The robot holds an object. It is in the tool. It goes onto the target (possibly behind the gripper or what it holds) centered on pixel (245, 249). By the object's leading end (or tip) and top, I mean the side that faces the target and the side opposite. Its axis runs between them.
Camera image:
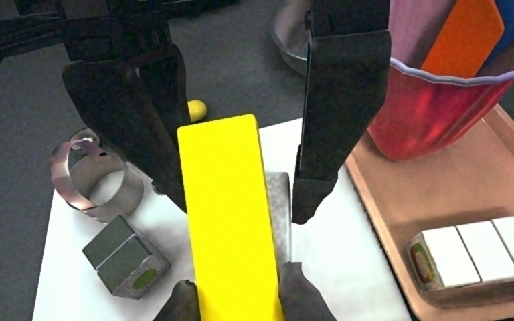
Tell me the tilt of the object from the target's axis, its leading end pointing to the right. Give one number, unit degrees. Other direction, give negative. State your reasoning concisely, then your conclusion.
Leading end at (237, 235)
10 mm back along its center line: (231, 240)
If it were straight, that would be at (230, 225)
The difference has a component of 0.8 px to the right
At about 3.23 px/mm, that's 0.8 / 3.23 = 0.2 mm
Its top leans asin(0.2 / 10) = 1° that way, so its leading end points to the left
Final answer: -1
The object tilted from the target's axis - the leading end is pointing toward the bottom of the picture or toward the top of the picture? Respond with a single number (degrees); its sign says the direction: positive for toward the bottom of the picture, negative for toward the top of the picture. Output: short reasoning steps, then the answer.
Leading end at (237, 235)
10 mm back along its center line: (231, 240)
If it were straight, that would be at (230, 225)
The difference has a component of 14.2 px toward the bottom of the picture
At about 3.26 px/mm, that's 14.2 / 3.26 = 4.4 mm
Its top leans asin(4.4 / 10) = 26° that way, so its leading end points toward the top of the picture
Final answer: -26
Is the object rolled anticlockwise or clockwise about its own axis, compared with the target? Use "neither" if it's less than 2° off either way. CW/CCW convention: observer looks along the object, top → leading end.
anticlockwise
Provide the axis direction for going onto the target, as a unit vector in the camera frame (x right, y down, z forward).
[0.14, 0.49, 0.86]
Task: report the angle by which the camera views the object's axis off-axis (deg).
14°
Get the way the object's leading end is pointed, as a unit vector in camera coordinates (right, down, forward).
[0.10, 0.07, 0.99]
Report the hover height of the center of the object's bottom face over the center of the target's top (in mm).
20.8 mm
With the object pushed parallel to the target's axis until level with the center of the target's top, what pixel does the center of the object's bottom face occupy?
(247, 249)
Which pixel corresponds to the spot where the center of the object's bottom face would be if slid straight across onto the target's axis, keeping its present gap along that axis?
(234, 234)
